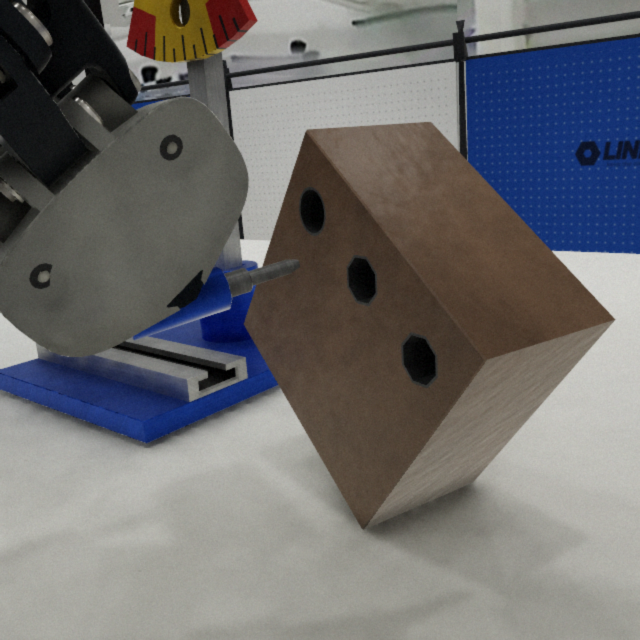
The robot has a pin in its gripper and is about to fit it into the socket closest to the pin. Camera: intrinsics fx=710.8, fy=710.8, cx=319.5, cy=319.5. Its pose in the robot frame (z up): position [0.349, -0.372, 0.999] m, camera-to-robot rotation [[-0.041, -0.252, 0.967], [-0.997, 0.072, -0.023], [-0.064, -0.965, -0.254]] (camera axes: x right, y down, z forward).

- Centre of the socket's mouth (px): (361, 280)
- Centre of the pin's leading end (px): (297, 263)
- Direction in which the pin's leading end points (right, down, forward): [0.87, -0.31, 0.40]
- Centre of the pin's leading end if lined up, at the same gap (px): (309, 291)
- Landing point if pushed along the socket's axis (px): (349, 254)
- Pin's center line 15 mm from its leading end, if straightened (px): (248, 272)

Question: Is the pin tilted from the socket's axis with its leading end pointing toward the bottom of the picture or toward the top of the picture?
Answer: Up

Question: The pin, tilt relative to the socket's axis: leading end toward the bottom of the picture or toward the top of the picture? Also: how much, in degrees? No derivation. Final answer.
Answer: Up, 7 deg

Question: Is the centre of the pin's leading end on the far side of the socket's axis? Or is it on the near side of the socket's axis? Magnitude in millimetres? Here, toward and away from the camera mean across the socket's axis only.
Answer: Far side, 3 mm

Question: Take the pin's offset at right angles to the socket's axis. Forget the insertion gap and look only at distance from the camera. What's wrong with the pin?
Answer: Too far from the camera.

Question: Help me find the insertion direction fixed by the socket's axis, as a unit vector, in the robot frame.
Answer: [0.52, -0.86, 0.00]

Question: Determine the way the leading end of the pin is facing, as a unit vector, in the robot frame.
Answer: [0.42, -0.89, 0.14]

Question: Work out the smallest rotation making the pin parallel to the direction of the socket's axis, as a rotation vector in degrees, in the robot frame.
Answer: [7, 4, 6]

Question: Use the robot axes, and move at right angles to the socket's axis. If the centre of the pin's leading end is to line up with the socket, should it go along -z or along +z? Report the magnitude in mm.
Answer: -z, 7 mm

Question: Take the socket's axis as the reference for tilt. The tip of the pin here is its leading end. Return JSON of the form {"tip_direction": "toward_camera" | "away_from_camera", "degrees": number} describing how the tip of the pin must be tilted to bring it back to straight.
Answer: {"tip_direction": "away_from_camera", "degrees": 7}
